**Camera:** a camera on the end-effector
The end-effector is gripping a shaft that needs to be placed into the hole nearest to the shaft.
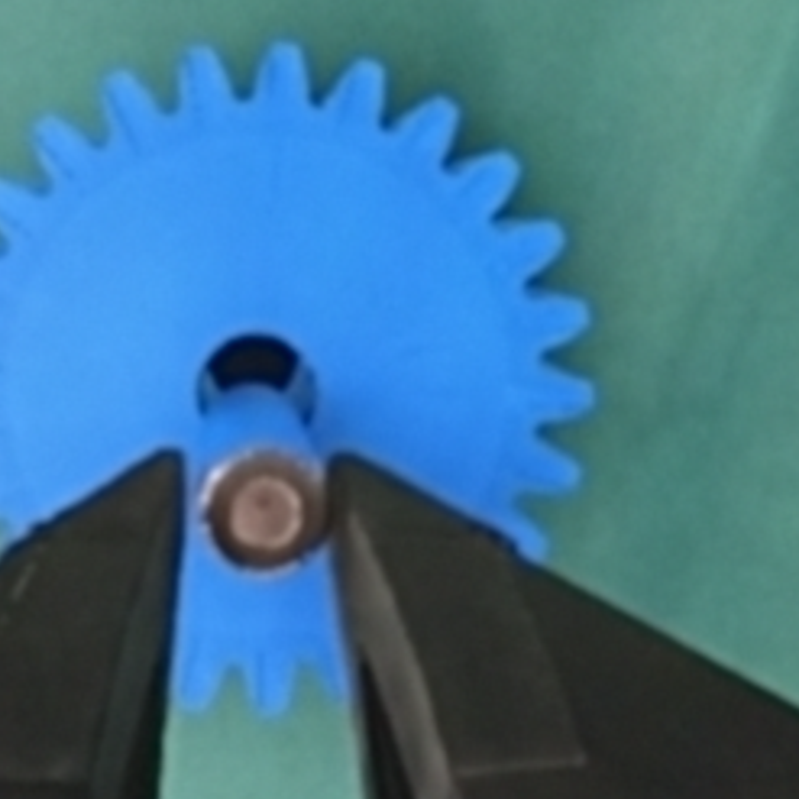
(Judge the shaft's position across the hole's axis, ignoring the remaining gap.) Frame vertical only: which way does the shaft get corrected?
Toward the top

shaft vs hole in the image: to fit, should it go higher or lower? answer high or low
high

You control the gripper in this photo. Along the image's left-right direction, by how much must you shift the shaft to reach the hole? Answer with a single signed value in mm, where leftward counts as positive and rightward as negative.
-1 mm

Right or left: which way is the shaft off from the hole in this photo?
It's off to the left.

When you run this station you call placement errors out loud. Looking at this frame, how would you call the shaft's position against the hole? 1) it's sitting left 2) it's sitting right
1
